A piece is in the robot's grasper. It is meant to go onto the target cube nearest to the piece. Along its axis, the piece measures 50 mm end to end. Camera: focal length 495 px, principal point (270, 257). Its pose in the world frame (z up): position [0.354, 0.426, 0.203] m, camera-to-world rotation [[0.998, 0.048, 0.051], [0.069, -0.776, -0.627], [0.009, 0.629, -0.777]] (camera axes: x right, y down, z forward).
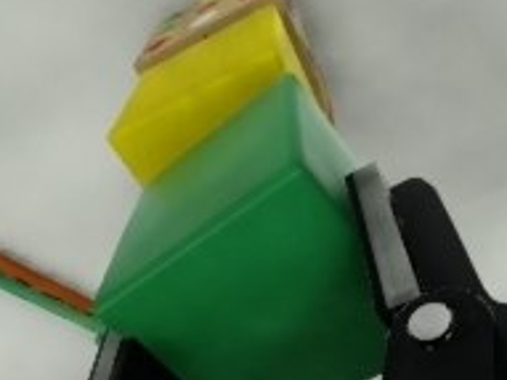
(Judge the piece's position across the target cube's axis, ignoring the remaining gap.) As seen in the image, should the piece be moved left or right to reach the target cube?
Left

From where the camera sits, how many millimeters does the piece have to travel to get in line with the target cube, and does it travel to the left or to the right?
10.5 mm, to the left

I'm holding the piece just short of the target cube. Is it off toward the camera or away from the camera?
It's off away from the camera.

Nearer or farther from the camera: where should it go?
nearer

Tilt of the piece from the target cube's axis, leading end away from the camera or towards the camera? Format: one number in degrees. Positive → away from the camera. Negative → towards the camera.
3

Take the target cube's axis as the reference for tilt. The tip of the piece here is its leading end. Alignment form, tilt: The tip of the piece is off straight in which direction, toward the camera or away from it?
The tip is off straight by 3° away from the camera.

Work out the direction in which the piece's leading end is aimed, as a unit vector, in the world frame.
[0.02, -0.05, -1.00]

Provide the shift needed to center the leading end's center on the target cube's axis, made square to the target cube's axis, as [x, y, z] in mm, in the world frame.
[-10.6, 2.9, 0.0]

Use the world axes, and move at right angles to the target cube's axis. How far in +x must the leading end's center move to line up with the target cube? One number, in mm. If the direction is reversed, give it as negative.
-10.6

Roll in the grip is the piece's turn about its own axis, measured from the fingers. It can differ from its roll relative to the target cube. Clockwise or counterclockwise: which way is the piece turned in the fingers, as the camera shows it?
counterclockwise

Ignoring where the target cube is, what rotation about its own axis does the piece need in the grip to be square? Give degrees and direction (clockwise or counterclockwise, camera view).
7° clockwise

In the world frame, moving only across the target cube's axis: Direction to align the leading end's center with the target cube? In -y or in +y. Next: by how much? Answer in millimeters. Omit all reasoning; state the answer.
+y, 2.9 mm

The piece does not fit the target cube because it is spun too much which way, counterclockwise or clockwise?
counterclockwise

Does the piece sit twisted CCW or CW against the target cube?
It sits twisted 12° CCW.

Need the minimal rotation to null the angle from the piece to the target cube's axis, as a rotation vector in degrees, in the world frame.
[3, 1, 0]

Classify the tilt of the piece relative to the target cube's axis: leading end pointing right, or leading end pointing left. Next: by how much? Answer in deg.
Right, 1°
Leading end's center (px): (271, 198)
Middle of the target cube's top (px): (233, 177)
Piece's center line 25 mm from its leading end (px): (271, 252)
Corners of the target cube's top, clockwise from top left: (102, 138), (276, 50), (350, 212), (202, 270)
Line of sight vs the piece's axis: 29°
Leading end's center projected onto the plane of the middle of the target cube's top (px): (271, 188)
